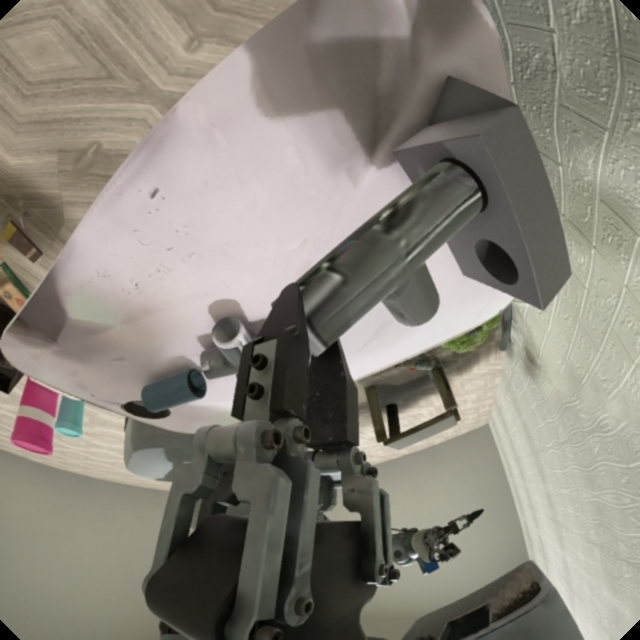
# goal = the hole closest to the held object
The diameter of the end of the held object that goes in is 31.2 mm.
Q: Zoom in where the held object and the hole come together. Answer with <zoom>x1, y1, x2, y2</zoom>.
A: <zoom>210, 150, 490, 430</zoom>
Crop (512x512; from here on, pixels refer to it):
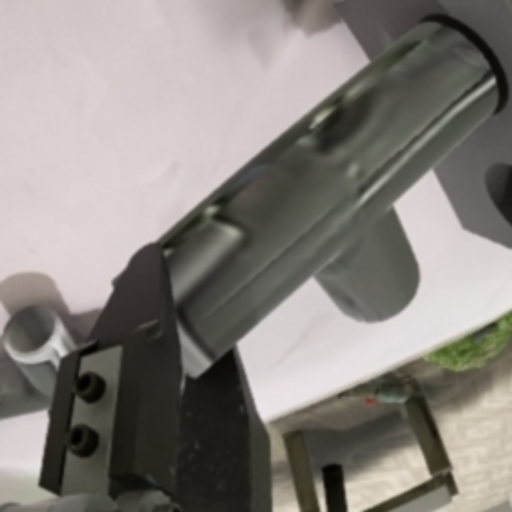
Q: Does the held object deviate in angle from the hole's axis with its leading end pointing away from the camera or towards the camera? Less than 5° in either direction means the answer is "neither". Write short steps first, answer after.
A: If it were straight, the held object would be seen about 57° from end-on
It's seen about 56° from end-on
Its back end leans 57 - 56 = 1° towards the camera, so its leading end points away from the camera
Final answer: neither
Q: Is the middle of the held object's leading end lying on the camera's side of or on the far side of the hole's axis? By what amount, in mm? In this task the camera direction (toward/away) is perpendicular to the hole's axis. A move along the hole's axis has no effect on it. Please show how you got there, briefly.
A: Leading end at [453, 69], hole at [460, 65]
Gap along the axis ≈ 0.4 mm
Pushed straight in, it lands at [454, 69]
Its miss has a component of 6.2 px away from the camera
Scale that way ≈ 1.91 px/mm
Offset = 6.2 / 1.91 = 3.2 mm
Final answer: far side, 3.2 mm
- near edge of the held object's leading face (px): [478, 48]
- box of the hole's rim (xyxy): [415, 13, 508, 114]
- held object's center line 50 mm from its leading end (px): [326, 178]
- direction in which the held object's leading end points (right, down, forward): [0.75, -0.66, -0.03]
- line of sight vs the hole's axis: 56°
